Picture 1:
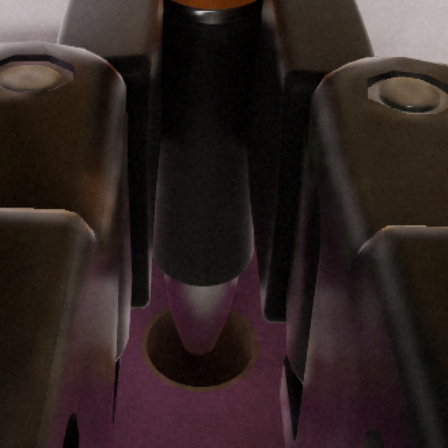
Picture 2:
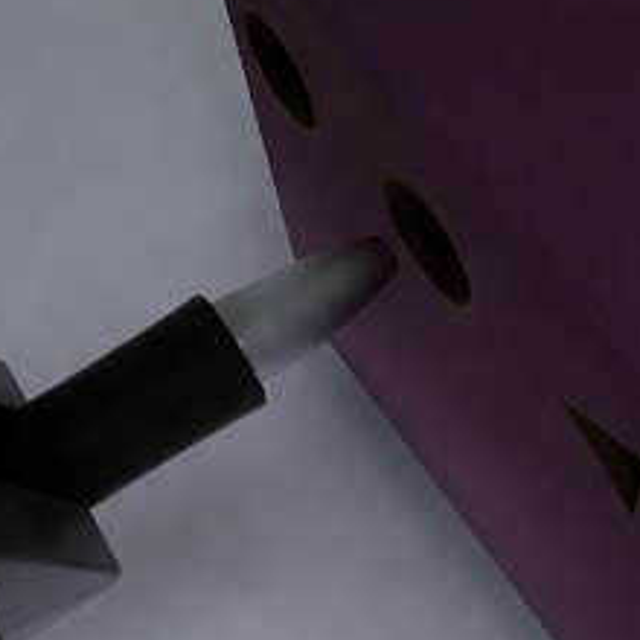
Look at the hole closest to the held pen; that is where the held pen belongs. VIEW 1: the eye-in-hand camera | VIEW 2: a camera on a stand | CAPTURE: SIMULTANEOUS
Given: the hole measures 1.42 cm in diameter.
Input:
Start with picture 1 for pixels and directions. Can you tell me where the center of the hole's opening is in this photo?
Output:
[199, 344]

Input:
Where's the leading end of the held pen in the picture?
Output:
[198, 344]

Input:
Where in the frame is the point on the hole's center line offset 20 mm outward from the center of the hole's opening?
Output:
[204, 235]

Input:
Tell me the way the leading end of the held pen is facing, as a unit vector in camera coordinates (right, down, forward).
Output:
[-0.01, 0.76, 0.65]

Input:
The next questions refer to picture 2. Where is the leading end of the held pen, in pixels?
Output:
[389, 251]

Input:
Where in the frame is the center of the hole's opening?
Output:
[425, 242]

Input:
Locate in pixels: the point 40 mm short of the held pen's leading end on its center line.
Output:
[16, 481]

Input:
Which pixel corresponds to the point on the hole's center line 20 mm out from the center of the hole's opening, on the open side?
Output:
[247, 352]

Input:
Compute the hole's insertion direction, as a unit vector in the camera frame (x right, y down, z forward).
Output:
[0.85, -0.53, 0.03]

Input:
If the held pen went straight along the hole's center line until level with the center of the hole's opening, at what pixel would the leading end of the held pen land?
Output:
[429, 227]

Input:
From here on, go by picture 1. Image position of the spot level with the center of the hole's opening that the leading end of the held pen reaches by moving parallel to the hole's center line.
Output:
[197, 366]

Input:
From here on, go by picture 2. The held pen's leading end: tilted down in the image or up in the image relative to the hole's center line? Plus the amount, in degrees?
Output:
0°

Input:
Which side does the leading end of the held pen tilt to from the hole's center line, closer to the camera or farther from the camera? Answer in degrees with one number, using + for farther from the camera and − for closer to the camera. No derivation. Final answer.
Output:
0

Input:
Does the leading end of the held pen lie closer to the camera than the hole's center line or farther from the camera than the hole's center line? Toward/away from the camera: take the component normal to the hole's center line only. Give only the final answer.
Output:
Closer

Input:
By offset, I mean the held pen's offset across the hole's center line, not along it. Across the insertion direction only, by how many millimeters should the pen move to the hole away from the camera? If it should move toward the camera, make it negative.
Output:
+4 mm
